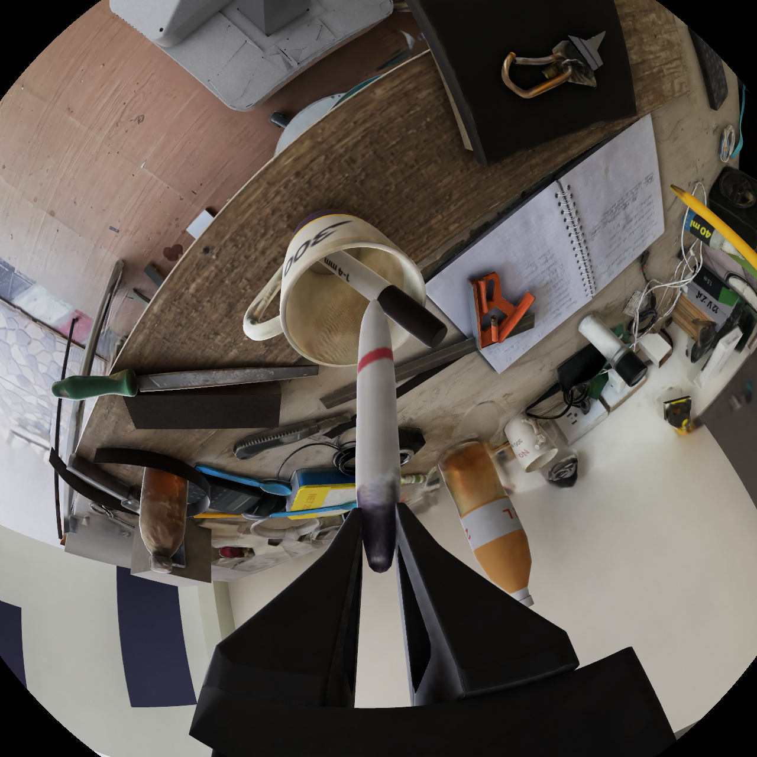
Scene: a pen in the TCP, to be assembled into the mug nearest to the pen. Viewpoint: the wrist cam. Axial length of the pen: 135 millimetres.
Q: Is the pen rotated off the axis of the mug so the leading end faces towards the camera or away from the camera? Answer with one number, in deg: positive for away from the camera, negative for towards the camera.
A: -1
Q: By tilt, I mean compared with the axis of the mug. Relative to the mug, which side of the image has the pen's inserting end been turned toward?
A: Right
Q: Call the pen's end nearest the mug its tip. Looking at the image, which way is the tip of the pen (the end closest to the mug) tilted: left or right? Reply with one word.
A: right
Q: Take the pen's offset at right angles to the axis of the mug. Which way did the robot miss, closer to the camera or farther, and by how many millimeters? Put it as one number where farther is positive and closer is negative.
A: -3 mm
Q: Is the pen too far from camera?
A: No
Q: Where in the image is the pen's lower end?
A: (374, 299)
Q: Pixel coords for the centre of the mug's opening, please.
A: (355, 311)
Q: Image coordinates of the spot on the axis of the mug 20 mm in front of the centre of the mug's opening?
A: (364, 332)
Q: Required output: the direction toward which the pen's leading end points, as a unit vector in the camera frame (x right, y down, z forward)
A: [-0.02, -0.80, 0.60]
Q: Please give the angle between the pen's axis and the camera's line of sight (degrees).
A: 40°
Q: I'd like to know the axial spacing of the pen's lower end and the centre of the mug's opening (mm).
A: 1 mm
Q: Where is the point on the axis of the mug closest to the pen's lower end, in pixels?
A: (356, 313)
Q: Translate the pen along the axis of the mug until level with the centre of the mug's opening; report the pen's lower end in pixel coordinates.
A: (373, 298)
